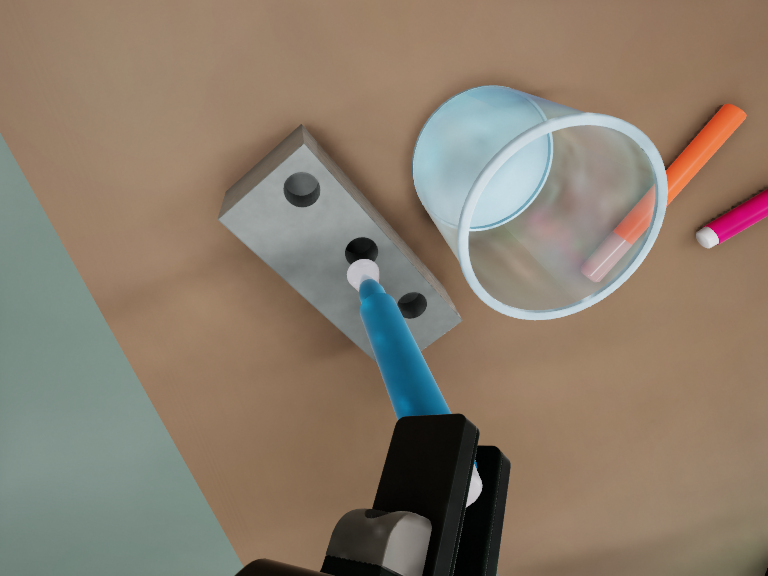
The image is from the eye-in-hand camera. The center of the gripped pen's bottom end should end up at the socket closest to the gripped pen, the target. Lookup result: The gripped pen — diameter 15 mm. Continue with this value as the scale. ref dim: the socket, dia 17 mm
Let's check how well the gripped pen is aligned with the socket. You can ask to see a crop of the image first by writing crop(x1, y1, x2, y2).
crop(280, 190, 460, 370)
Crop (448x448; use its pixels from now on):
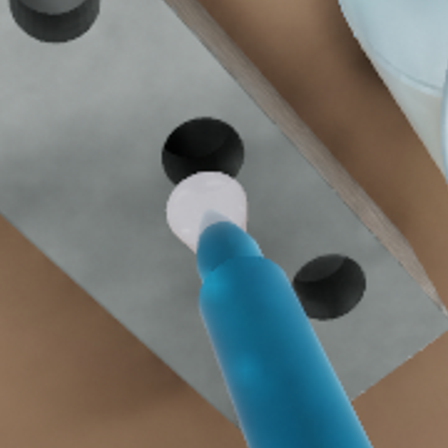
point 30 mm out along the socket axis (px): (225, 225)
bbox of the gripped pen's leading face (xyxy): [167, 169, 242, 238]
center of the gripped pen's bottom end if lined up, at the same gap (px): (222, 218)
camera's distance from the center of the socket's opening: 25.5 cm
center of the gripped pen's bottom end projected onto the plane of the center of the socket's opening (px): (186, 142)
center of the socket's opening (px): (203, 156)
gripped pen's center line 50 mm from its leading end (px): (265, 346)
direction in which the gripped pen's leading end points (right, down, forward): [-0.22, -0.45, 0.87]

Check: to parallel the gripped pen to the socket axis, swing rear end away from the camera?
yes
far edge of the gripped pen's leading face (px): (214, 236)

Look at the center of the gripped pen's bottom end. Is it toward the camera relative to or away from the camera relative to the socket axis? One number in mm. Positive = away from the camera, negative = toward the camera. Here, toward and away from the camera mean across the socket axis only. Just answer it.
-4.0

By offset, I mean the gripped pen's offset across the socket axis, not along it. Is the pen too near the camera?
Yes

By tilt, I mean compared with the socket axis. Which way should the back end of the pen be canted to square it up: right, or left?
It should be canted left.

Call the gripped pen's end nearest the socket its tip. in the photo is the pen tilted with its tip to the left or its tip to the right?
left
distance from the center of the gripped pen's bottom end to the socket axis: 4.6 mm
